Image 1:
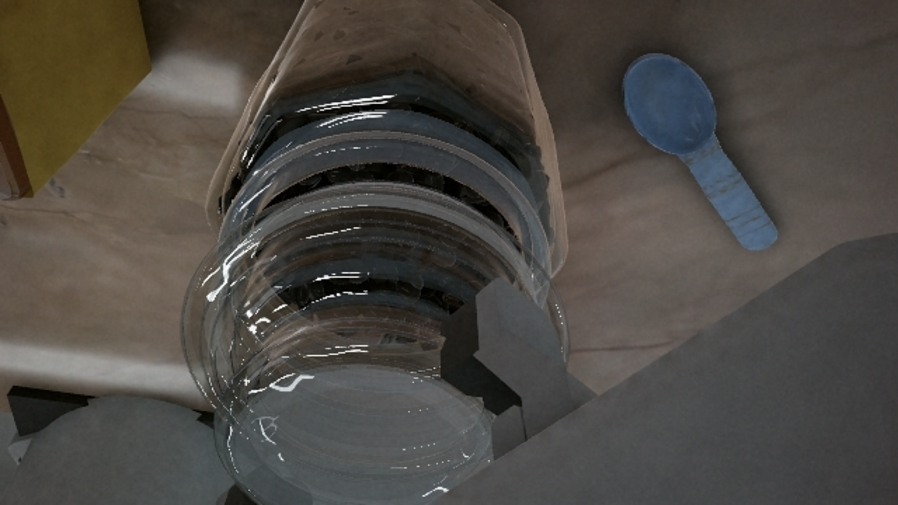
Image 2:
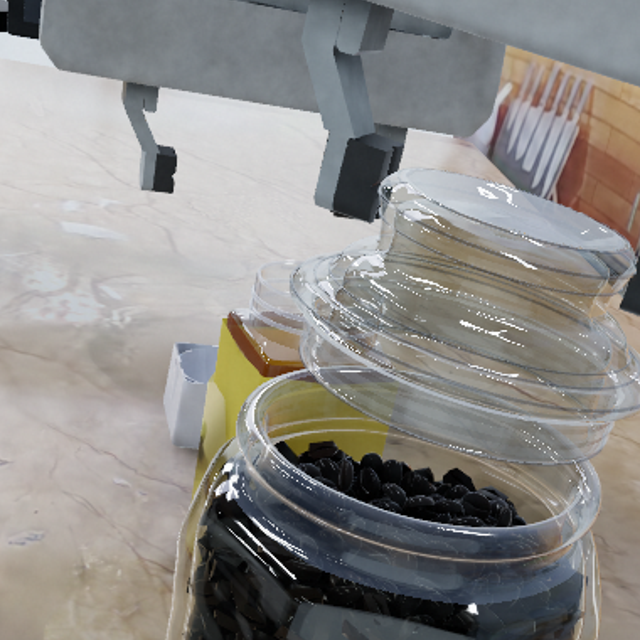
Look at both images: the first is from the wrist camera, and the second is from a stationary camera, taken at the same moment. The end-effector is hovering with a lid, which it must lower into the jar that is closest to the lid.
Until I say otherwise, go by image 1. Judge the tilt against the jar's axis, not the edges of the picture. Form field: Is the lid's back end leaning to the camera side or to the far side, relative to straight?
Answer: The back end leans 5° to the camera side.
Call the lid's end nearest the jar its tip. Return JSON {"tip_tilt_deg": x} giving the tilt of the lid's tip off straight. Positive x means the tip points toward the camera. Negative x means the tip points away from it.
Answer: {"tip_tilt_deg": -5}
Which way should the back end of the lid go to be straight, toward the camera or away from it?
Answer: Away from the camera, by 5°.
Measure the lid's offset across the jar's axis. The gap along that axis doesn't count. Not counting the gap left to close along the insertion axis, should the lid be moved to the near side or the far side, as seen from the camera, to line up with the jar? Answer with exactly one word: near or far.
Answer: far
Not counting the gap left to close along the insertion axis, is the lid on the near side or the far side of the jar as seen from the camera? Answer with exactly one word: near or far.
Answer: near
